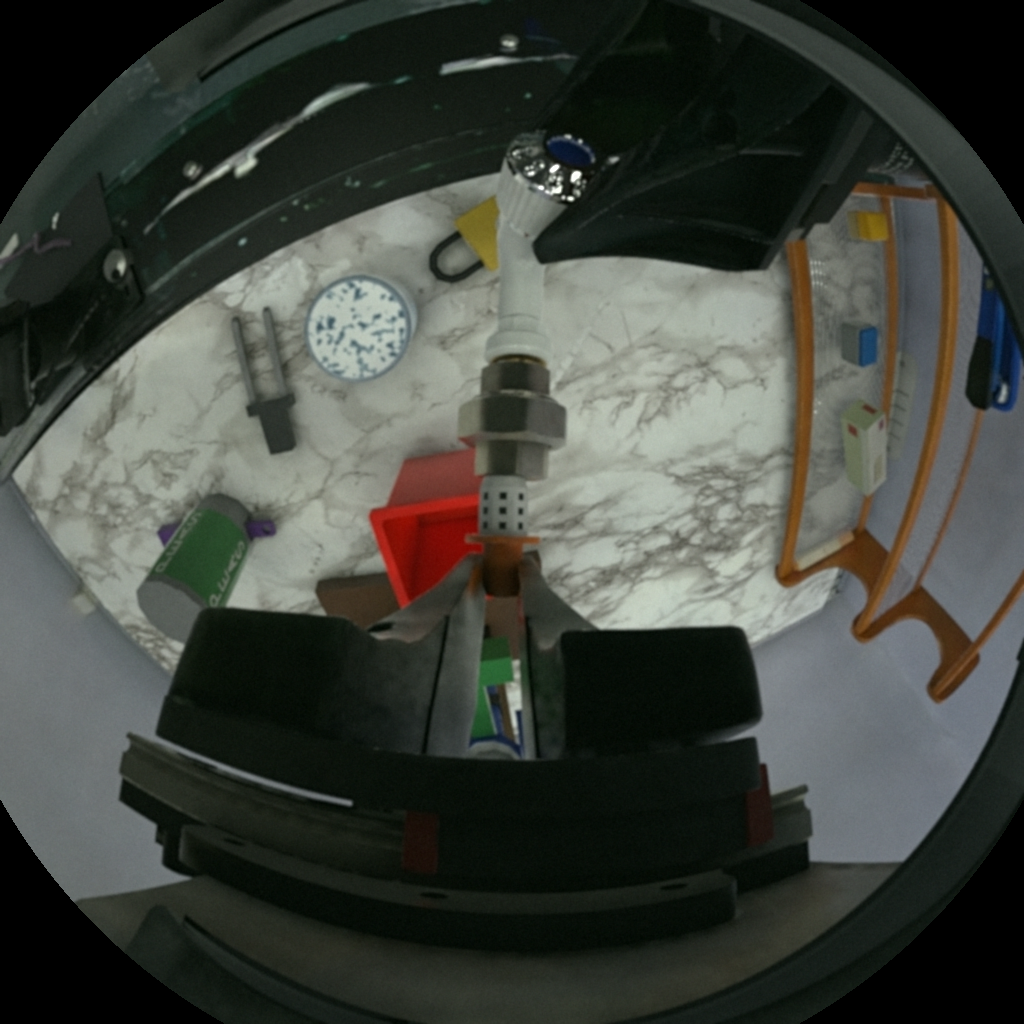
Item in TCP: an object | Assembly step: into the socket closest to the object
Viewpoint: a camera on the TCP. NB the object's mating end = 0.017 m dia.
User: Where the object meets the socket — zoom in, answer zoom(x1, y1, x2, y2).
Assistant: zoom(380, 450, 590, 660)
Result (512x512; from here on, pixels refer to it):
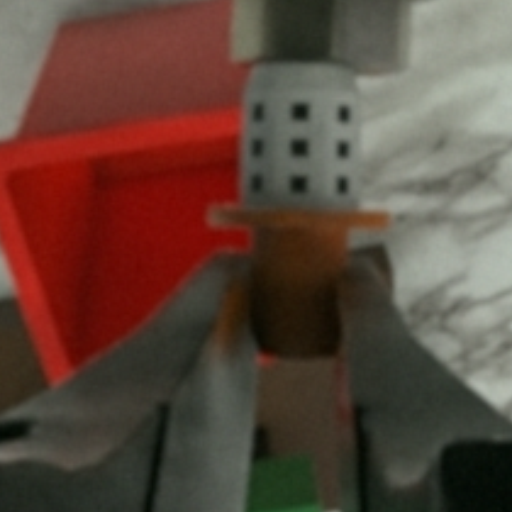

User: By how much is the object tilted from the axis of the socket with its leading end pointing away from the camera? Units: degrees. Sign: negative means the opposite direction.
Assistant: 3

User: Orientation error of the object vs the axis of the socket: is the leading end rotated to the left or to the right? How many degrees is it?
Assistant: left, 1°

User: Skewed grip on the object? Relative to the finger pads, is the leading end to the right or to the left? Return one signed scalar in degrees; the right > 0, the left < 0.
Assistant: 1

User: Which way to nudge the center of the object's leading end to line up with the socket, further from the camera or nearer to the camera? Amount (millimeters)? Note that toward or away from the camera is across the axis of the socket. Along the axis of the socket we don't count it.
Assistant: Hard to tell from this view: probably between 2 mm further and 24 mm further. I'd look again from closer, or from another side.
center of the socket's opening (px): [321, 70]
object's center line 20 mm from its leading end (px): [300, 205]
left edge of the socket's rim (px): [259, 67]
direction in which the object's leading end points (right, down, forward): [0.02, -1.00, 0.05]

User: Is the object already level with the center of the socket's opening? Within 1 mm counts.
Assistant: yes
